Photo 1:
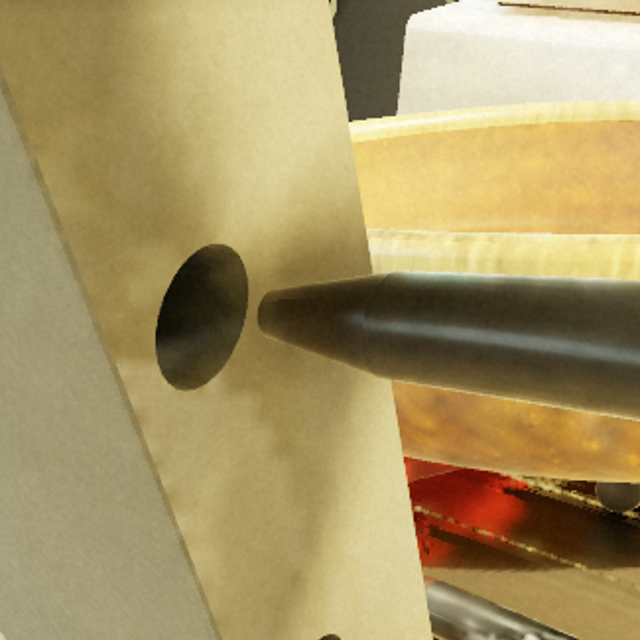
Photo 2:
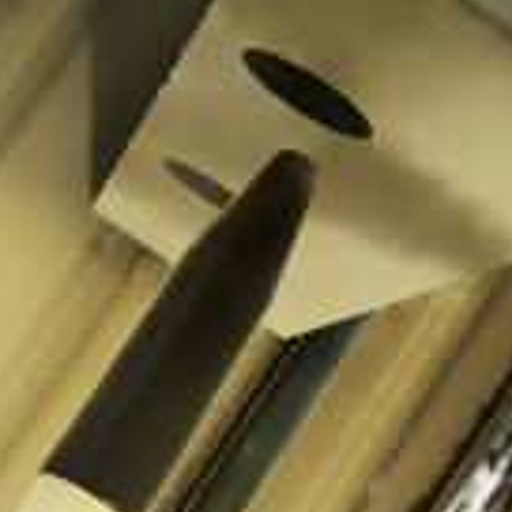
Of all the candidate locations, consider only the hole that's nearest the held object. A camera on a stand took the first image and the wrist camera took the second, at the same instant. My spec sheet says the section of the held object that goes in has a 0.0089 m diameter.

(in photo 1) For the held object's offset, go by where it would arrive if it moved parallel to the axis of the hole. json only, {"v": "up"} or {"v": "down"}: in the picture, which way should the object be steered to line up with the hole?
{"v": "down"}
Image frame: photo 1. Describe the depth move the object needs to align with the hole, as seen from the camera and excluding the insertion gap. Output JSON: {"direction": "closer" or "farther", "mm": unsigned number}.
{"direction": "closer", "mm": 2.0}
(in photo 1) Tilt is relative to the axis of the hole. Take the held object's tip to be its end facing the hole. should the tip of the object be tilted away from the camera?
no
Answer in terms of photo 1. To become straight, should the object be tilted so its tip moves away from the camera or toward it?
It should be tilted so its tip moves toward the camera.
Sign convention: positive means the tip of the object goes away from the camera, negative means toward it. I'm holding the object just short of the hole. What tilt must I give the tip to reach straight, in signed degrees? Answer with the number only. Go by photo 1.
-7
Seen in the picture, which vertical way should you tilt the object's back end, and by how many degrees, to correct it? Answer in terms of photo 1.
Down, 7°
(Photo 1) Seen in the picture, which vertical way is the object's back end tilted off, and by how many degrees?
Up, 7°
